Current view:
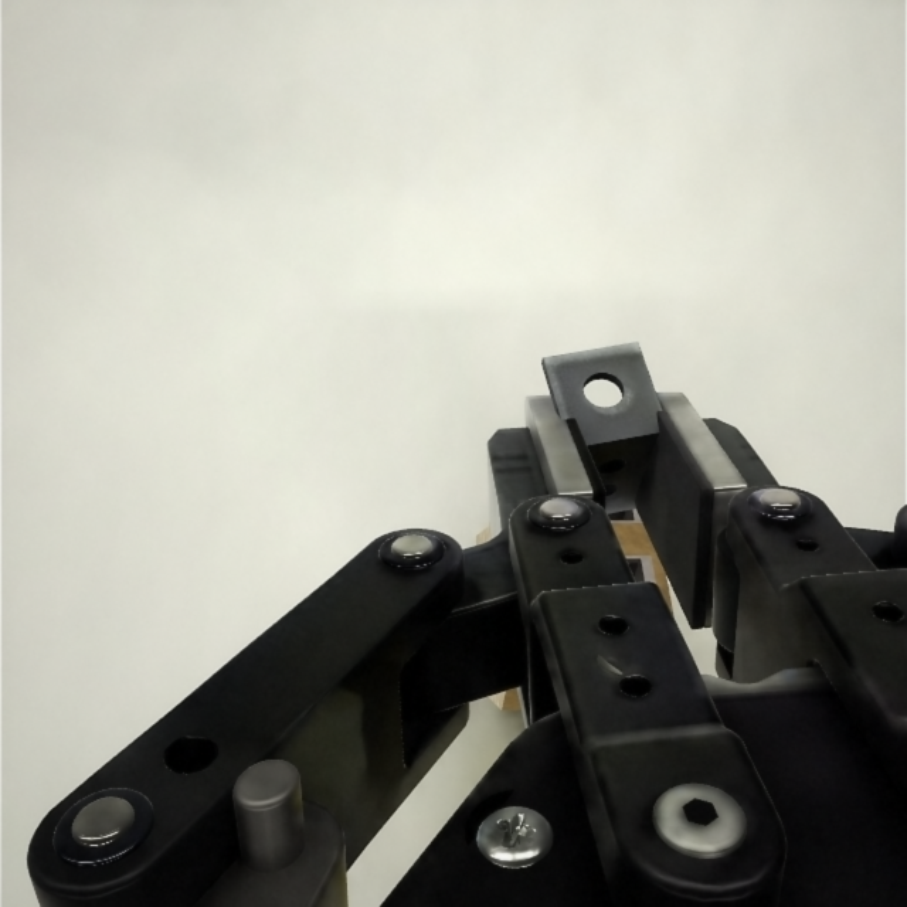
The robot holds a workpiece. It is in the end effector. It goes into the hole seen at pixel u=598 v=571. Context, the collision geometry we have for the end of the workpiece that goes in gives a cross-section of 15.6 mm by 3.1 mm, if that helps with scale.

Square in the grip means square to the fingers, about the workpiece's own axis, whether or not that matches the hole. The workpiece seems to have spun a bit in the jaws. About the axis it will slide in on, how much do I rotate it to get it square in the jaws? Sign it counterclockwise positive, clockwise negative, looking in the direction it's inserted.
-7.5°

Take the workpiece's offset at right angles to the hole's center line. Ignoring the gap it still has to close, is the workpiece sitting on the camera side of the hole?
Yes

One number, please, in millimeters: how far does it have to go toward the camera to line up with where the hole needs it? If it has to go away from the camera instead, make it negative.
-6 mm

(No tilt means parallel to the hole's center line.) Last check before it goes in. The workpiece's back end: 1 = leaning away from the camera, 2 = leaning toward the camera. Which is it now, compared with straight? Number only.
2

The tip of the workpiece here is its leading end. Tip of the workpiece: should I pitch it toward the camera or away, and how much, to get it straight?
Toward, 7.2°

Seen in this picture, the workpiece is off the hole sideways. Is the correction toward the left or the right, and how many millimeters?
Toward the right, 4 mm

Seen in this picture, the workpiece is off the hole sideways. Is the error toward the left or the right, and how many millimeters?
Toward the left, 4 mm

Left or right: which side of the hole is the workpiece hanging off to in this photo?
left

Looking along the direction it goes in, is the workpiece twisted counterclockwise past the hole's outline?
Yes.

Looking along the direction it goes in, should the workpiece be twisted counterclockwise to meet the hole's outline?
No.
